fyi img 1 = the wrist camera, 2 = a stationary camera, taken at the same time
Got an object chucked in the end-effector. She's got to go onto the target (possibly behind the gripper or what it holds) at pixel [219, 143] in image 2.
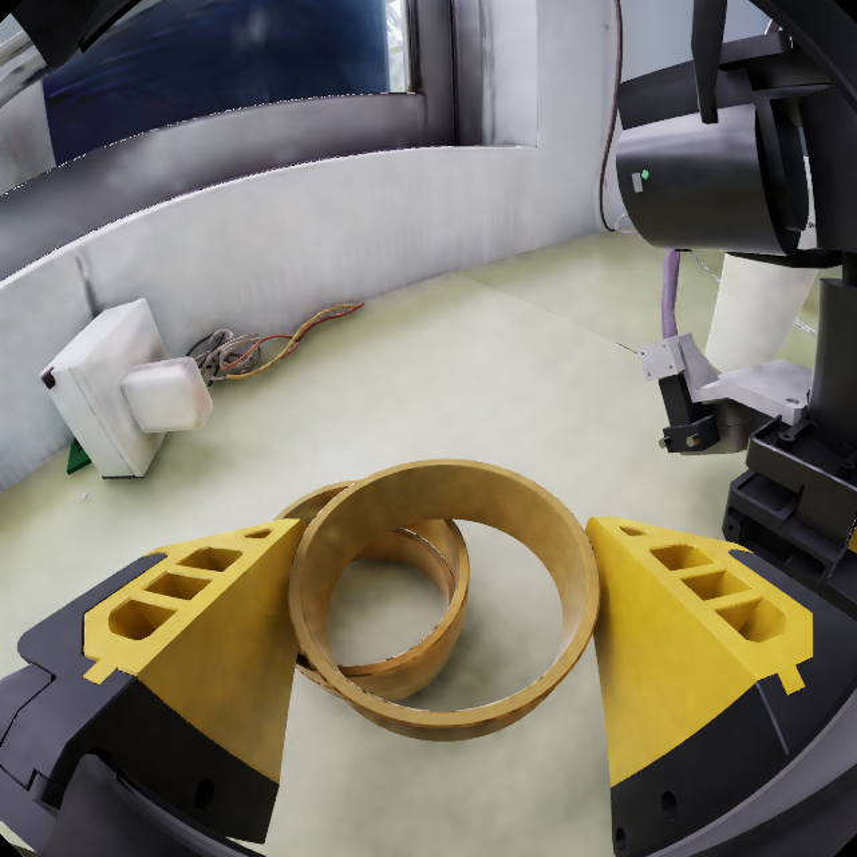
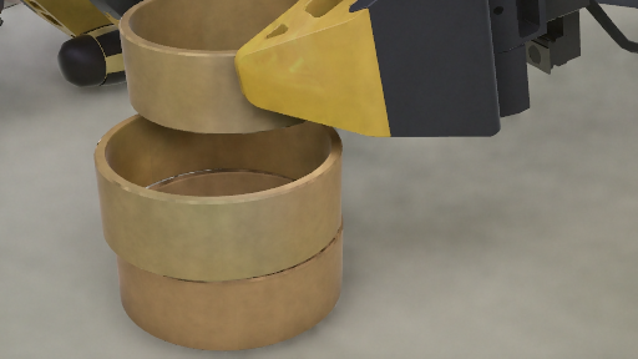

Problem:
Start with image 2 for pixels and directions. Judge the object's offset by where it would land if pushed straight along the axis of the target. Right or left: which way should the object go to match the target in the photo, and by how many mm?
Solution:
Left, 7 mm
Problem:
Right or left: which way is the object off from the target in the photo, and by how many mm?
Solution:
Right, 7 mm
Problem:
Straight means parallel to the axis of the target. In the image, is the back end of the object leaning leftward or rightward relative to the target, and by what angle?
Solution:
Leftward, 2.6°
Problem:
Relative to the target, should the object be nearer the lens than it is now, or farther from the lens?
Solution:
Nearer
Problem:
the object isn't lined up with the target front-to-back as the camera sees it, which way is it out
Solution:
back, away from the camera
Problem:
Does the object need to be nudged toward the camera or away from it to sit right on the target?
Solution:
Toward it
